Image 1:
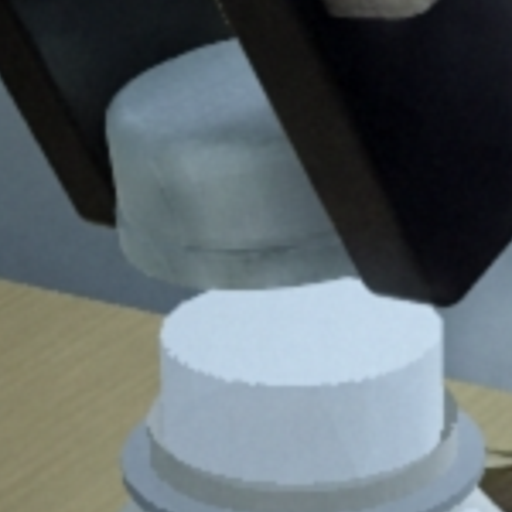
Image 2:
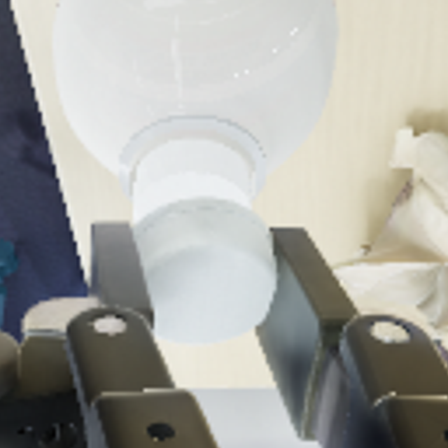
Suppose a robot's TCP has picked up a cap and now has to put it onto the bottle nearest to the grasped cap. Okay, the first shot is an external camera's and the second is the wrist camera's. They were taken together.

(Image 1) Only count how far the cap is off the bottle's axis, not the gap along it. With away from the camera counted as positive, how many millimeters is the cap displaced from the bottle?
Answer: 1.8 mm
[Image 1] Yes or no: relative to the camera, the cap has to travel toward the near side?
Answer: Yes
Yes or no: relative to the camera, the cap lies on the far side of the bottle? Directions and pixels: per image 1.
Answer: Yes
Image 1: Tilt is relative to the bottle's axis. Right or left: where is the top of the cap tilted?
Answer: left
